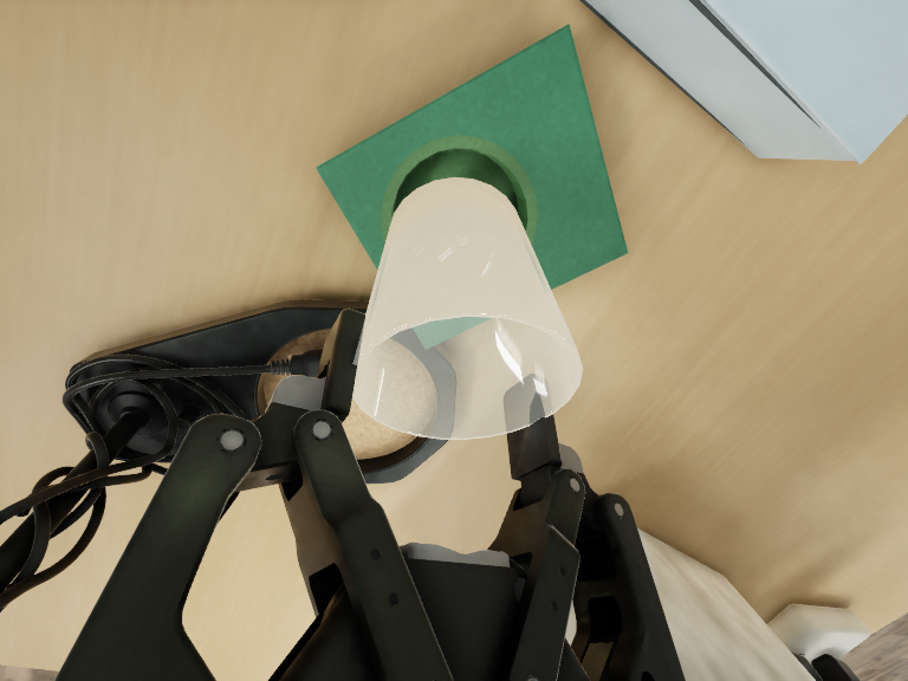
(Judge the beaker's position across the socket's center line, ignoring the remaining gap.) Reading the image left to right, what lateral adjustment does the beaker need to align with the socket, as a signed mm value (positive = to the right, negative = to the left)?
+3.8 mm
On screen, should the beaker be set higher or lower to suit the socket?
higher
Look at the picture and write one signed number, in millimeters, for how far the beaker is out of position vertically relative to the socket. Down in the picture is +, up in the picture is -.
+4.7 mm
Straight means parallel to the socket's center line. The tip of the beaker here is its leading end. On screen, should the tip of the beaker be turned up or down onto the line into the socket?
down
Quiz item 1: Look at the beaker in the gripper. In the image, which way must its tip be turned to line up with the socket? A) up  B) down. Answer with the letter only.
B
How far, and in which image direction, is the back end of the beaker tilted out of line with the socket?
2.5° to the left
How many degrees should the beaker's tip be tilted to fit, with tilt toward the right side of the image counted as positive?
-2.5°
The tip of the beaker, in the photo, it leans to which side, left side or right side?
right
